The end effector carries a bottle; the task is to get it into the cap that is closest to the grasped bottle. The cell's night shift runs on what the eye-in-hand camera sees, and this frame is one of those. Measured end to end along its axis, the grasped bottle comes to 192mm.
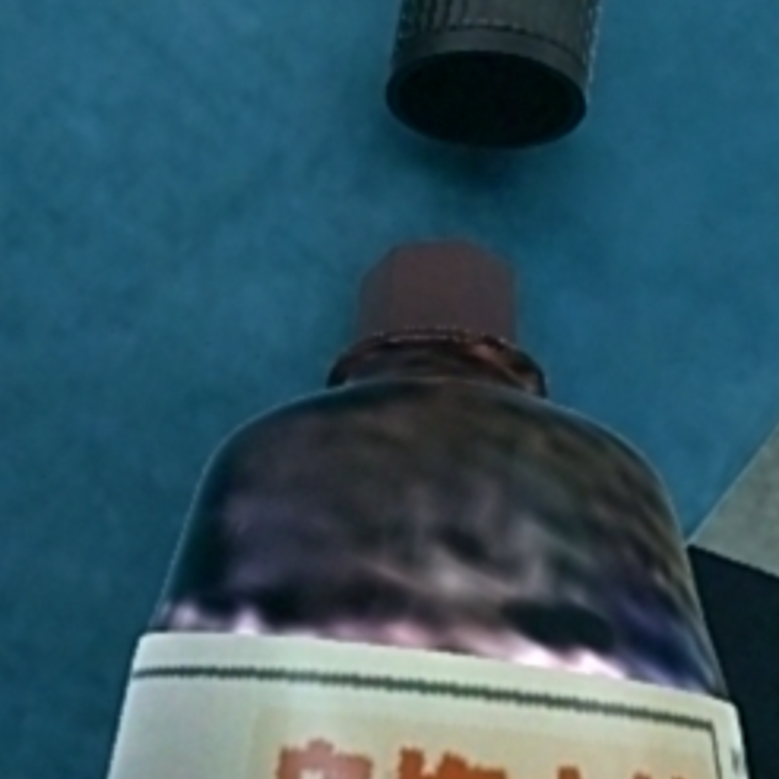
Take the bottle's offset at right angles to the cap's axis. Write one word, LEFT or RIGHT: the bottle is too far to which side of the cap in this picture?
LEFT
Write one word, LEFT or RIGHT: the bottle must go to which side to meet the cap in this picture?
RIGHT
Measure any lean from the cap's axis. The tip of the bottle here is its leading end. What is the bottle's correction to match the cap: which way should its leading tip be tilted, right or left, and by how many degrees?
Right, 5 degrees
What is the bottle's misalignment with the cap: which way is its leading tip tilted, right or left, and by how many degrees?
Left, 5 degrees
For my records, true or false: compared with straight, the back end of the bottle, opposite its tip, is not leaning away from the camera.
True
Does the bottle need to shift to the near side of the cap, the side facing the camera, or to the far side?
near
